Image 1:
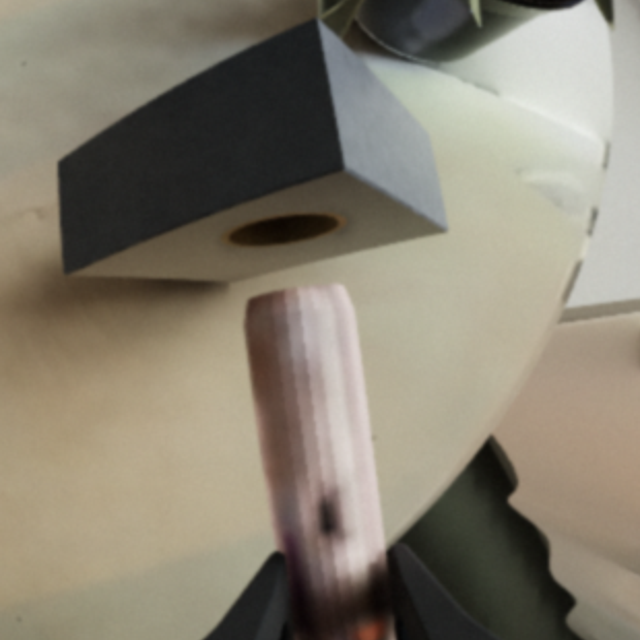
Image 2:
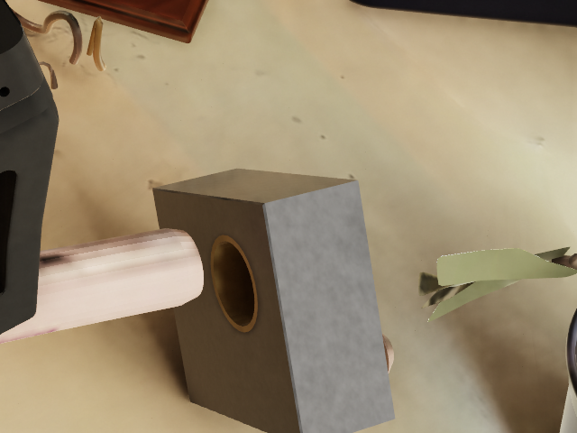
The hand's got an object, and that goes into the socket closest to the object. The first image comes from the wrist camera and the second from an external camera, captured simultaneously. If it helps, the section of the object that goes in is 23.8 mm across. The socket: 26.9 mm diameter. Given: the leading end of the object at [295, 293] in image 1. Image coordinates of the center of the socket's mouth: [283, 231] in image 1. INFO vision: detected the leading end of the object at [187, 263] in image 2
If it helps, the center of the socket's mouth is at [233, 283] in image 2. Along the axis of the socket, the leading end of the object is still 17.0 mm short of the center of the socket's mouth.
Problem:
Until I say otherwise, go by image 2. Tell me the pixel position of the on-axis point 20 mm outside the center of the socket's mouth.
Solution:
[175, 299]

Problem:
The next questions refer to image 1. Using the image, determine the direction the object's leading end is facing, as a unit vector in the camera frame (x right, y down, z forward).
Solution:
[-0.15, -0.99, -0.03]

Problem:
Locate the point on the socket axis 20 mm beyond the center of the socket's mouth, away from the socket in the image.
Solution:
[296, 313]

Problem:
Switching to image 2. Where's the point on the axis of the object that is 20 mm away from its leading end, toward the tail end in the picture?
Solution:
[126, 278]

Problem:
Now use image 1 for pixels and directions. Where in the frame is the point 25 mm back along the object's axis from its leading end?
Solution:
[313, 411]

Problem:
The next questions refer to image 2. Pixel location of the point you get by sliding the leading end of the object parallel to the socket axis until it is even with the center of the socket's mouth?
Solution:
[237, 250]

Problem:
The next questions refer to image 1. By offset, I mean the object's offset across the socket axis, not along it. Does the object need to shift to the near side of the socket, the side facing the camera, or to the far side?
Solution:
far

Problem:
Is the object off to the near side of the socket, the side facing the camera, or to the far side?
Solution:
near

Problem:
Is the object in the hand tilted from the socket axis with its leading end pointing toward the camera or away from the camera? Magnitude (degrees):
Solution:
1° away

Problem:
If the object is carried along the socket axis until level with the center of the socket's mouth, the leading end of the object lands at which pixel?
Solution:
[283, 216]

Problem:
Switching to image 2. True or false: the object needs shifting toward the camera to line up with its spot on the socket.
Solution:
False
